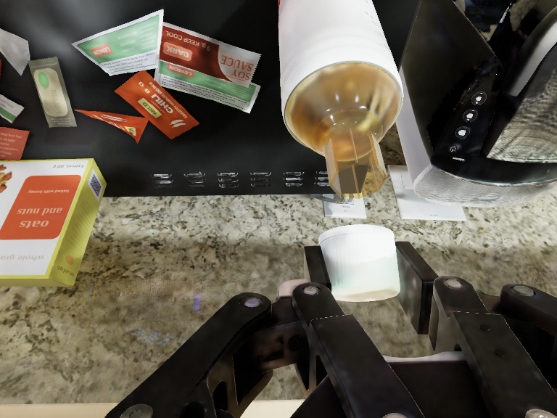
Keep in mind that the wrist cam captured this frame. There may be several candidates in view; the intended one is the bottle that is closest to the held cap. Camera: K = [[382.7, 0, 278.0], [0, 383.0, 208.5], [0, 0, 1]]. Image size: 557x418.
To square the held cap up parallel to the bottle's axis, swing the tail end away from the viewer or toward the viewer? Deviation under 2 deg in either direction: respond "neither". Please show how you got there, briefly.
If it were straight, the held cap would be seen about 59° from end-on
It's seen about 70° from end-on
Its tail end leans 70 - 59 = 11° away from the viewer, so its leading end points toward the viewer
Answer: toward

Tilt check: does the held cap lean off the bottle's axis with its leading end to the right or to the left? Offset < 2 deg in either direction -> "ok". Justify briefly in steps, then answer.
Leading end at (355, 237)
20 mm back along its center line: (358, 283)
If it were straight, that would be at (363, 279)
The difference has a component of 5.6 px to the left
At about 2.52 px/mm, that's 5.6 / 2.52 = 2.2 mm
Its tail end leans asin(2.2 / 20) = 6° that way, so its leading end points to the right
Answer: right

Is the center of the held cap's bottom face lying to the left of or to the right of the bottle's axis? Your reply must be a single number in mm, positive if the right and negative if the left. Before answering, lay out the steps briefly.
Leading end at (355, 237), bottle at (358, 181)
Gap along the axis ≈ 28.4 mm
Pushed straight on, it lands at (346, 186)
Its miss has a component of 12.5 px to the left
Scale that way ≈ 2.17 px/mm
Offset = 12.5 / 2.17 = 5.8 mm
Answer: -5.8

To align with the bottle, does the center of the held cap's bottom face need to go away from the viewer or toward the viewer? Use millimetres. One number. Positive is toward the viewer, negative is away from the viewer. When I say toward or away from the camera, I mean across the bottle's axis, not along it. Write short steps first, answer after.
Leading end at (355, 237), bottle at (358, 181)
Gap along the axis ≈ 28.4 mm
Pushed straight on, it lands at (346, 186)
Its miss has a component of 2.5 px away from the viewer
Scale that way ≈ 1.34 px/mm
Offset = 2.5 / 1.34 = 1.9 mm
Answer: +1.9
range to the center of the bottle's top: 18.3 cm
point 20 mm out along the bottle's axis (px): (365, 216)
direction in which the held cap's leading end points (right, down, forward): [0.02, -0.91, 0.41]
